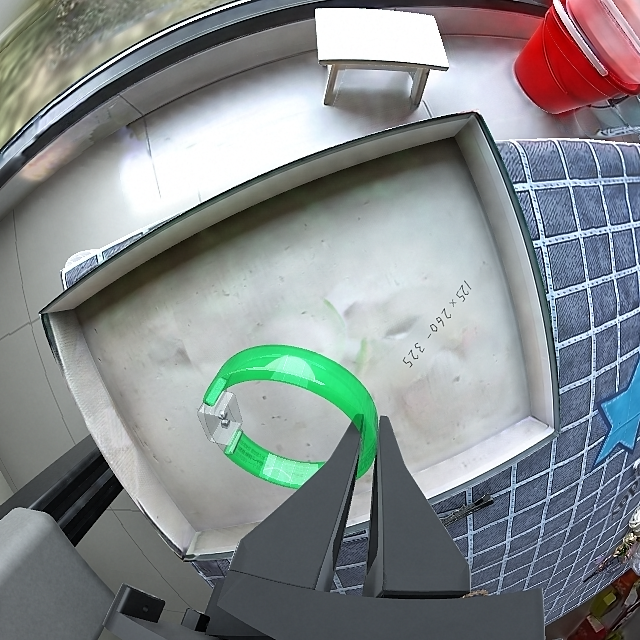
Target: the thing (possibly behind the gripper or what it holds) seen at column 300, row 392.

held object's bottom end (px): [293, 417]
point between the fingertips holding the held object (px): [371, 423]
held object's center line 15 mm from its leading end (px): [284, 444]
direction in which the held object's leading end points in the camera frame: [0.18, -0.52, 0.83]
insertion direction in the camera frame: [0.00, -0.15, 0.99]
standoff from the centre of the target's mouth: 24.2 mm
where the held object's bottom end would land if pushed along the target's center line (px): [297, 395]
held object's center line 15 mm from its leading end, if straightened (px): [290, 434]

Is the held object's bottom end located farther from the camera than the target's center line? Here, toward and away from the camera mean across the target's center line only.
yes

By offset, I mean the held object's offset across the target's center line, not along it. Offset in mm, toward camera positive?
-2.2 mm

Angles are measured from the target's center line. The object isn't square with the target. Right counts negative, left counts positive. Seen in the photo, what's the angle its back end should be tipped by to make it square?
-6°

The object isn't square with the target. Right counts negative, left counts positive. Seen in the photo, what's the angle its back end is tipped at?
6°

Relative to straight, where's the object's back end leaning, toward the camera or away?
It's leaning away from the camera.
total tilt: 25°
